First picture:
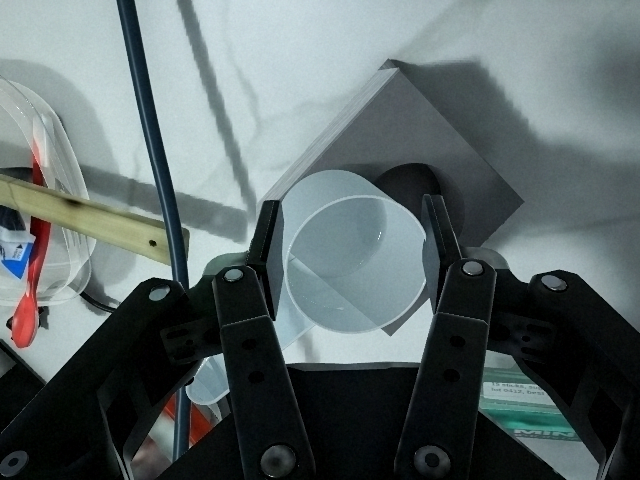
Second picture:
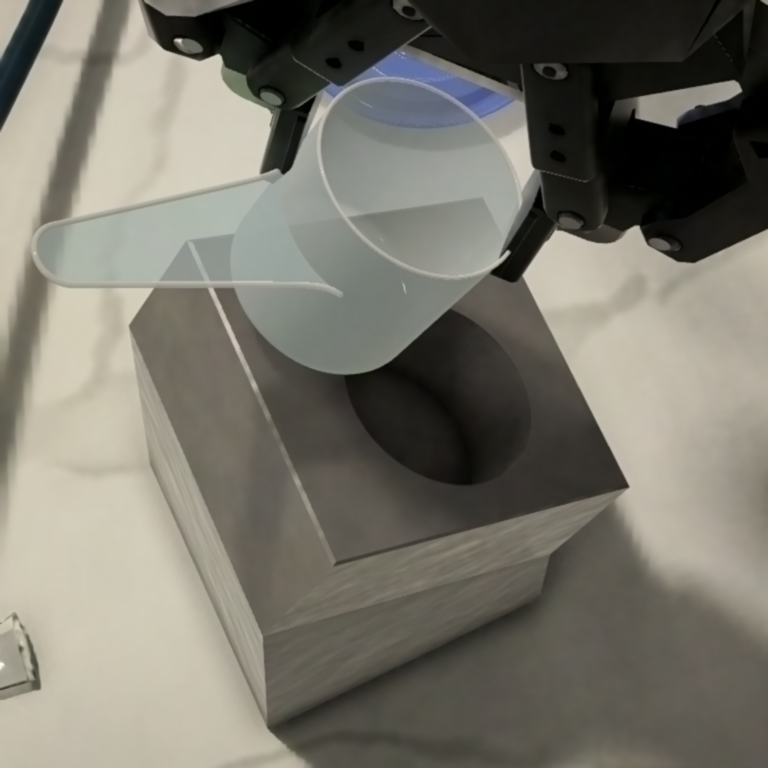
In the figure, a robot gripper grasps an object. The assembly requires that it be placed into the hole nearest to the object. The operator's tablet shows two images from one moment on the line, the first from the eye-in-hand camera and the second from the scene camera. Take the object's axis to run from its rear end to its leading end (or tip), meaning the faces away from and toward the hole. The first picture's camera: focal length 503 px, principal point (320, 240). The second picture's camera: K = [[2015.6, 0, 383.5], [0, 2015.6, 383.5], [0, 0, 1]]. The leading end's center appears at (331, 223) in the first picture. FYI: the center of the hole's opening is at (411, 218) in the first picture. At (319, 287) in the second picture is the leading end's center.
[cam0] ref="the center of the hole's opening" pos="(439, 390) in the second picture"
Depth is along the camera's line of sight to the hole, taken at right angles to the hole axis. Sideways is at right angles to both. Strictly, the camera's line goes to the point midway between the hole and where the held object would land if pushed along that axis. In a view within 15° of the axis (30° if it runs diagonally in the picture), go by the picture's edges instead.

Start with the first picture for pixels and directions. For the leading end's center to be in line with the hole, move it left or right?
Right

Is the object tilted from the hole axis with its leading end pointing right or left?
Left

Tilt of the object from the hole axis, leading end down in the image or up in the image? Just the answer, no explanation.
Up
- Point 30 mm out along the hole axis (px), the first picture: (435, 238)
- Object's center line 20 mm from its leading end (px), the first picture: (341, 239)
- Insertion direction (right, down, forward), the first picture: [-0.13, -0.29, 0.95]
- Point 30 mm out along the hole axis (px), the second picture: (503, 322)
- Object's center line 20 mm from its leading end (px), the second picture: (361, 242)
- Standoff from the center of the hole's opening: 7.8 mm
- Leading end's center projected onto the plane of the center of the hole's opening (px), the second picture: (305, 305)
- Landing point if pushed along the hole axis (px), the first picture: (328, 219)

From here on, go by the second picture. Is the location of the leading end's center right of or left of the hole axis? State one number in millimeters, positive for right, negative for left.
-35.2

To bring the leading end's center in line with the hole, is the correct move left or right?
Right
